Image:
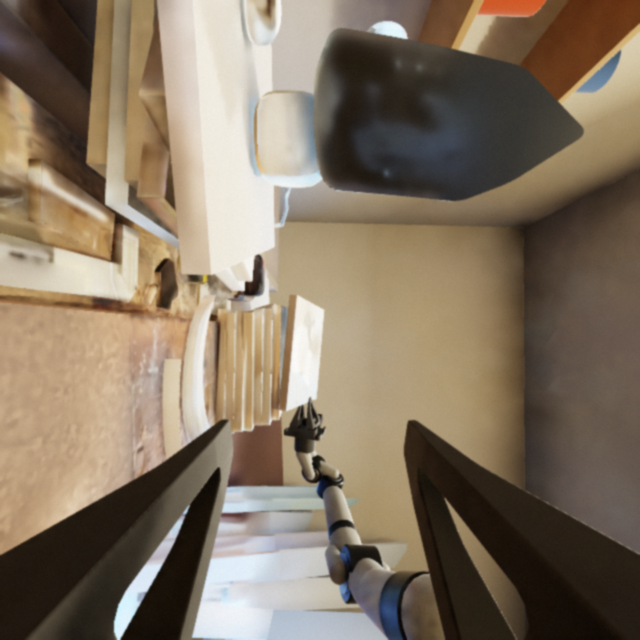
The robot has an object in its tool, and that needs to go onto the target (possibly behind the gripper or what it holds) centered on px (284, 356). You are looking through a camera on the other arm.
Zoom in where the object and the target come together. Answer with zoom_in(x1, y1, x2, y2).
zoom_in(180, 230, 430, 480)
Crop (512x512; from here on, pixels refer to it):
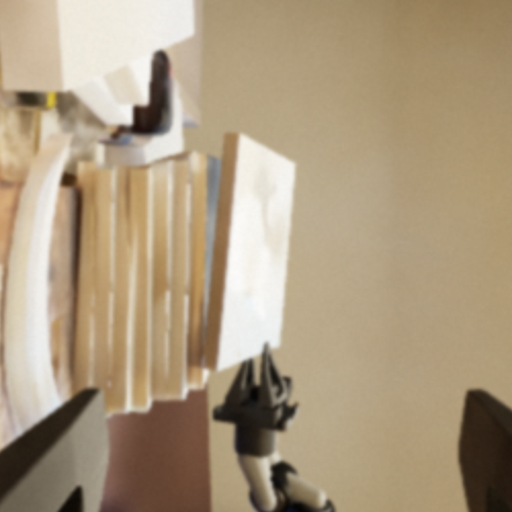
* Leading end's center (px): (248,251)
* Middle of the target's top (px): (214,259)
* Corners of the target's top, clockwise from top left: (206,153), (224,160), (220,339), (202,390)
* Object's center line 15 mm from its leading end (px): (259,252)
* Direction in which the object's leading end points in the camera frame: [-0.96, -0.06, 0.28]
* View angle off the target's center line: 84.8 degrees
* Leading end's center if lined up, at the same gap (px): (248,259)
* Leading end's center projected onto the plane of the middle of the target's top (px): (214,250)
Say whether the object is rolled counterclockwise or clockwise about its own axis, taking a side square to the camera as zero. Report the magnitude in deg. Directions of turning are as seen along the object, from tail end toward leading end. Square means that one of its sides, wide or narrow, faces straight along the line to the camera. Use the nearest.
Counterclockwise, 0.6 degrees
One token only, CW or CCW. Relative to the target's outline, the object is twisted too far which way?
CW
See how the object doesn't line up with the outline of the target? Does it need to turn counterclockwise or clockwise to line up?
counterclockwise
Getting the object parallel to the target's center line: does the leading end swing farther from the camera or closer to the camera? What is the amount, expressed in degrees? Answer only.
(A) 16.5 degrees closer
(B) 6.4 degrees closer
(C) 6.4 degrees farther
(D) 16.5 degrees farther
A
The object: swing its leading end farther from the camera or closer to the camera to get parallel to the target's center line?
Closer
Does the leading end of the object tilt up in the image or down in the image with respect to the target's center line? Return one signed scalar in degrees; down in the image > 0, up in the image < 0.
-4.0
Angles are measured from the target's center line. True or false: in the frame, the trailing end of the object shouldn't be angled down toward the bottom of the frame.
True
